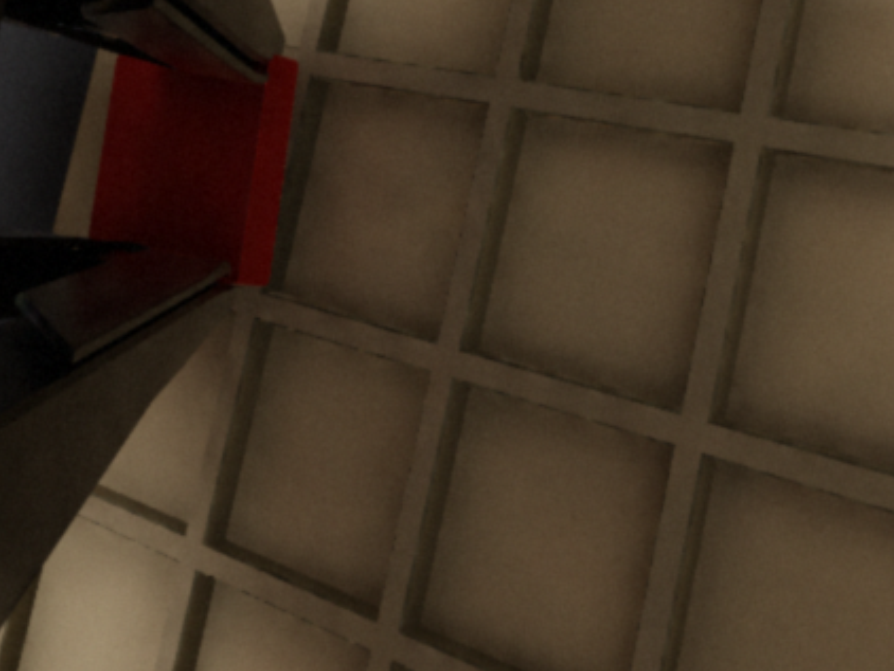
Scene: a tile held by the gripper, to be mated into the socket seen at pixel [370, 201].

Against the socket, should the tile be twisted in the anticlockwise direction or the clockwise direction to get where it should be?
clockwise
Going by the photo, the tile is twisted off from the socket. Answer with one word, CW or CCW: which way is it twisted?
CCW
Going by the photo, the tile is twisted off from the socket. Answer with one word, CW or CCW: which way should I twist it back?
CW
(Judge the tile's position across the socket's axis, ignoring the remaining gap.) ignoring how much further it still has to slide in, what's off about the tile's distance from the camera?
it's too far
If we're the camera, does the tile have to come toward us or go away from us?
toward us
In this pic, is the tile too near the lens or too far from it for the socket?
Too far
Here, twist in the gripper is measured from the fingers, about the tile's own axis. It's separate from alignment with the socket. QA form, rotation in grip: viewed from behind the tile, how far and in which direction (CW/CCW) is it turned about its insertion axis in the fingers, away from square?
6.9° CCW
